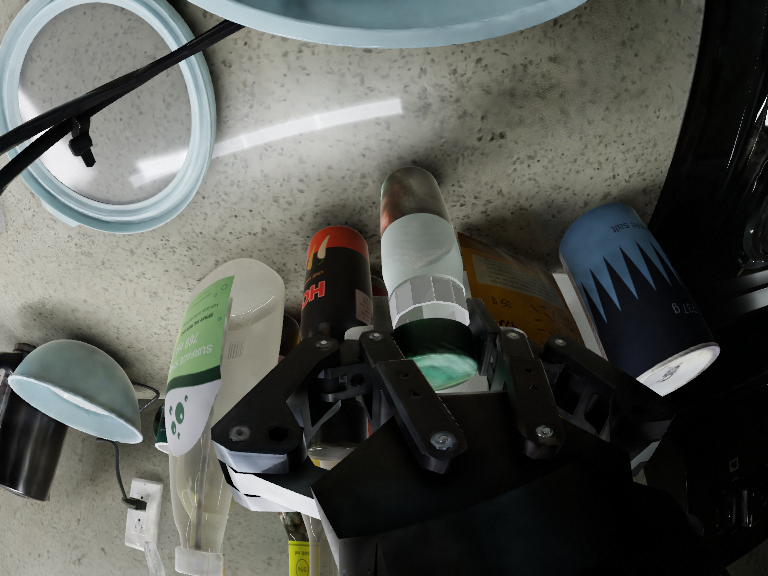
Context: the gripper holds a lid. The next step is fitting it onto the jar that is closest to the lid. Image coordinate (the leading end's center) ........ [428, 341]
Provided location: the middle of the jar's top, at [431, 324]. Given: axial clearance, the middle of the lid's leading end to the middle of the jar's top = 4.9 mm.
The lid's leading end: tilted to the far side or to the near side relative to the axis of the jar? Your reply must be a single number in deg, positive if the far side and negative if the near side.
-1
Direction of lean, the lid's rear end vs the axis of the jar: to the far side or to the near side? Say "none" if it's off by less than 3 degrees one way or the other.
none
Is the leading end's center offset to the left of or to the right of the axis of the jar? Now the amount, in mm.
left, 2.1 mm
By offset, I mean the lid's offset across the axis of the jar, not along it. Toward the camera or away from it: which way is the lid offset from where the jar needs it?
Away
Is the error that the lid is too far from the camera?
Yes
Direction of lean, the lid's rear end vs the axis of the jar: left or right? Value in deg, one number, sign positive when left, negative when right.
+1
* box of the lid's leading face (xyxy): [384, 316, 472, 362]
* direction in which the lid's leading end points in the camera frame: [-0.03, -0.78, 0.62]
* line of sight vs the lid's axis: 61 degrees
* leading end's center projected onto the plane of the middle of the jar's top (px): [427, 333]
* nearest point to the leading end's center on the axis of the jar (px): [432, 333]
